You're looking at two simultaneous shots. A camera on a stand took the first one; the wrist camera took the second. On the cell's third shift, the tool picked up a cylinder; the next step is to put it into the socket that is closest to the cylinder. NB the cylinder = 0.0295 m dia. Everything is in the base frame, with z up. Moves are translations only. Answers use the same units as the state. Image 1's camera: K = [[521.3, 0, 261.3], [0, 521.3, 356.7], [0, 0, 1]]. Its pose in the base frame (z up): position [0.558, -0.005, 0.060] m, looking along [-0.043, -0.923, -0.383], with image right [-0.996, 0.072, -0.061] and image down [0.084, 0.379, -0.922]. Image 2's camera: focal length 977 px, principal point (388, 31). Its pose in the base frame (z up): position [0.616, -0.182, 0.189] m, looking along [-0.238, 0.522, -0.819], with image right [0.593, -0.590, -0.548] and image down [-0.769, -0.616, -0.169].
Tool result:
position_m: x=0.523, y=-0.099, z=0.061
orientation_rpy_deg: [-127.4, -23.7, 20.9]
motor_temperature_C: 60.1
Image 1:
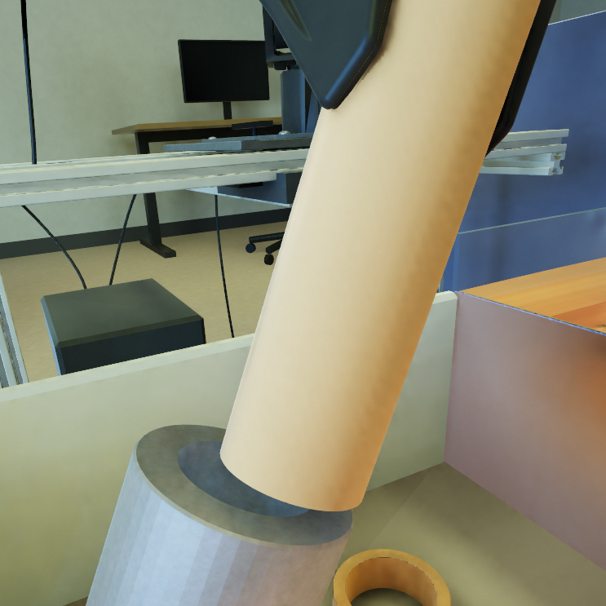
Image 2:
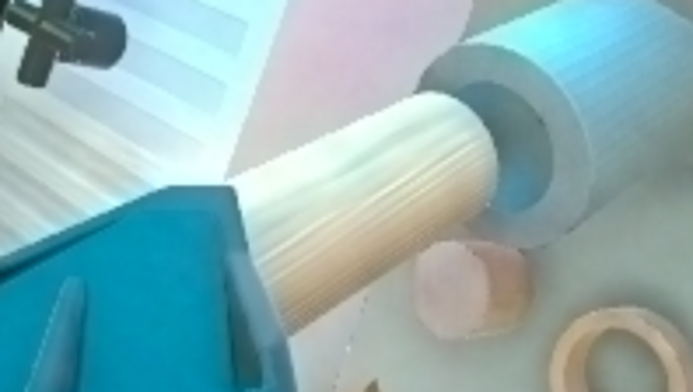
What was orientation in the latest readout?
[-127.4, -23.7, 20.9]

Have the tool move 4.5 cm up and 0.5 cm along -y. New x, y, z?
x=0.523, y=-0.104, z=0.106

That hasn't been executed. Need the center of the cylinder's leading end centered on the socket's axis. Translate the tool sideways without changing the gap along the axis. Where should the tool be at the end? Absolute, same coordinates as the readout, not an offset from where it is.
x=0.529, y=-0.106, z=0.063
